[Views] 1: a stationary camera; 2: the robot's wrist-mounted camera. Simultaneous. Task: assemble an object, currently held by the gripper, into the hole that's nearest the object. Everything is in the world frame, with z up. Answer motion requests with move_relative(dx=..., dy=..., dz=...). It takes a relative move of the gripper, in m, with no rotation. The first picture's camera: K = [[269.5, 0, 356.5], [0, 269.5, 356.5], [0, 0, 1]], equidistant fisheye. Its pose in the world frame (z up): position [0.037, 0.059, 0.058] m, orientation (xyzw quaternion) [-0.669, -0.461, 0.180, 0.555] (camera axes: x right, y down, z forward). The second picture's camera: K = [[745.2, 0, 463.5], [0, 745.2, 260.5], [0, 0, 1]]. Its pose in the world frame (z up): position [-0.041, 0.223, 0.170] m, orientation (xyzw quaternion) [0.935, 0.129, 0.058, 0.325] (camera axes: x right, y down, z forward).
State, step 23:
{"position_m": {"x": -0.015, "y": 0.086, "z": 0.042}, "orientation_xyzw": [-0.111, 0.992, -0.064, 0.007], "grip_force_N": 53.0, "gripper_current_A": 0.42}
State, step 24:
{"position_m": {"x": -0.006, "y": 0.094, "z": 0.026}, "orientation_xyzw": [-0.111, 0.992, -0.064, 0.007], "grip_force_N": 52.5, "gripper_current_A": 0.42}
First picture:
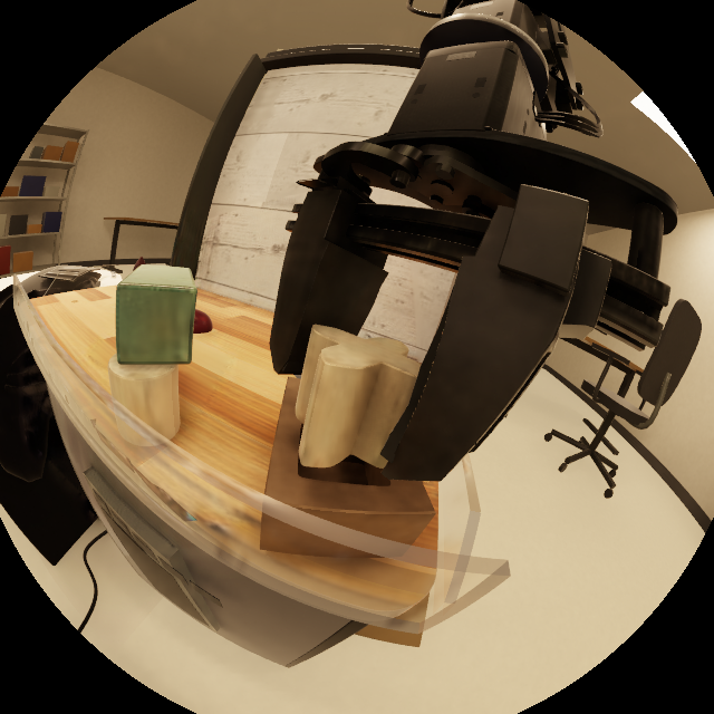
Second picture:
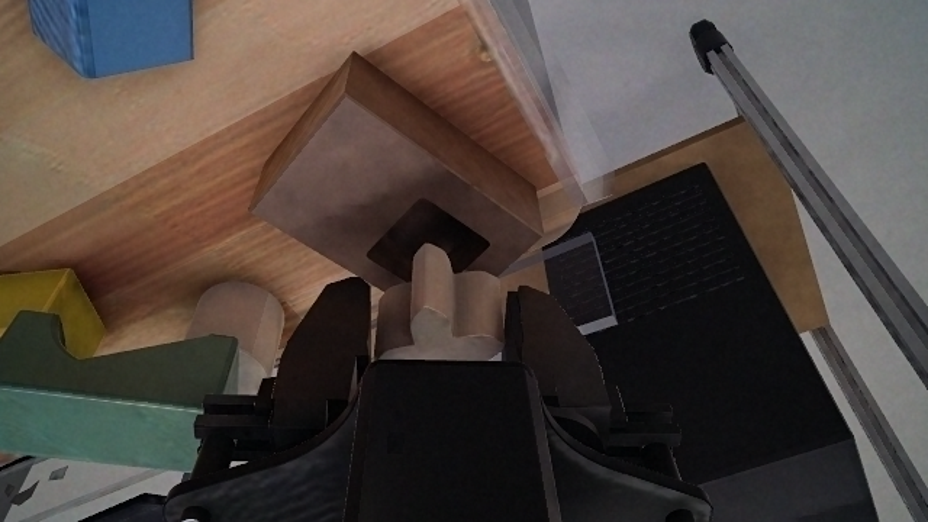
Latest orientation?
[-0.111, 0.992, -0.064, 0.007]
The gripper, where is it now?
{"x": -0.006, "y": 0.094, "z": 0.026}
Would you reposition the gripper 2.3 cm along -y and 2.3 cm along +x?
move_relative(dx=0.023, dy=-0.023, dz=0.000)
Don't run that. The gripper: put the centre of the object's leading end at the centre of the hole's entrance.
move_relative(dx=-0.004, dy=0.005, dz=-0.011)
